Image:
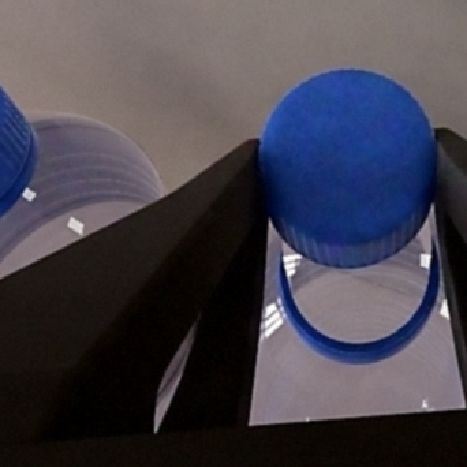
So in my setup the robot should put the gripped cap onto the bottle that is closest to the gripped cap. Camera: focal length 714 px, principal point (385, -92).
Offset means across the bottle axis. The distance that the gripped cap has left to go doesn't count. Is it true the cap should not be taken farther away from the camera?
Yes
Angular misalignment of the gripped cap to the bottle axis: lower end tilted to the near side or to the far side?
Far side
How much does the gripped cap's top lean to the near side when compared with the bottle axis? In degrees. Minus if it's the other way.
7
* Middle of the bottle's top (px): (357, 240)
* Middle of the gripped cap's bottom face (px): (349, 175)
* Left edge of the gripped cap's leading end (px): (262, 183)
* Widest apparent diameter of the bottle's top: 154 px
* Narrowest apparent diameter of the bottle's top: 147 px
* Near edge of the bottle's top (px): (362, 323)
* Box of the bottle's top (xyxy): [282, 169, 431, 321]
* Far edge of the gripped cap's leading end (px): (344, 95)
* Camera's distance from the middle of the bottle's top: 13.6 cm
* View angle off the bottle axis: 22 degrees
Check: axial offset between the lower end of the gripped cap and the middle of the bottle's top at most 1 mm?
No
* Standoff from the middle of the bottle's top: 8.2 mm
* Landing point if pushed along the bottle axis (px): (351, 197)
